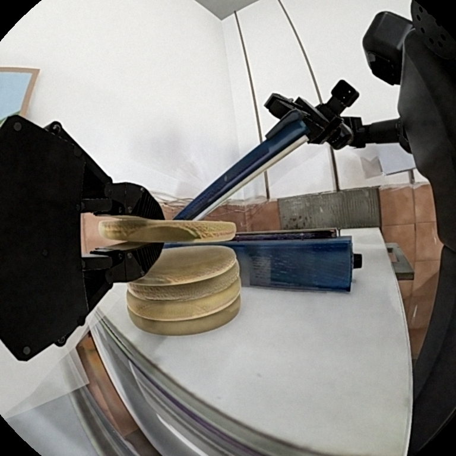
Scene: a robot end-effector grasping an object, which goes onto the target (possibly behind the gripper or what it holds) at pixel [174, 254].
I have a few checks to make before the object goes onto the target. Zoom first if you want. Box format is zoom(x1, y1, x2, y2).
zoom(10, 170, 290, 450)
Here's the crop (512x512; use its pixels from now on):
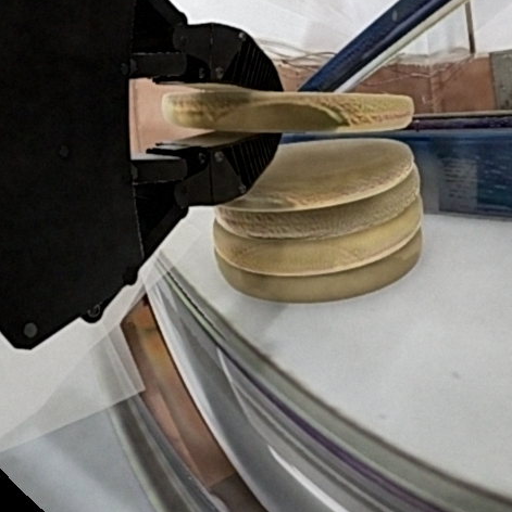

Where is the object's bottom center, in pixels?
[284, 122]

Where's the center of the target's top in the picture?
[301, 155]

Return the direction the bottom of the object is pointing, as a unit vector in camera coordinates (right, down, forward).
[-0.02, 1.00, 0.01]

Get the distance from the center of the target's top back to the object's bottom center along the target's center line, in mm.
24.6 mm

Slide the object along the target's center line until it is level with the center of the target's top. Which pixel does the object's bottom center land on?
[289, 162]

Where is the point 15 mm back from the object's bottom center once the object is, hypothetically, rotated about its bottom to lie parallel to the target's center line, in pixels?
[281, 98]

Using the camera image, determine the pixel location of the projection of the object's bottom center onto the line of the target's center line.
[296, 119]

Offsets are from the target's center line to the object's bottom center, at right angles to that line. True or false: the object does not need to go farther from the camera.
False

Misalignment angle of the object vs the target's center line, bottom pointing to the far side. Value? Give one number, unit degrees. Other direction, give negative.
0

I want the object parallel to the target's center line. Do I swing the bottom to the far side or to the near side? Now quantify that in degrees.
0°

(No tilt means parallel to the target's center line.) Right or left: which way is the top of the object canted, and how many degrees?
Right, 7 degrees

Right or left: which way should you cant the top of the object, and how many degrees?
Left, 7 degrees
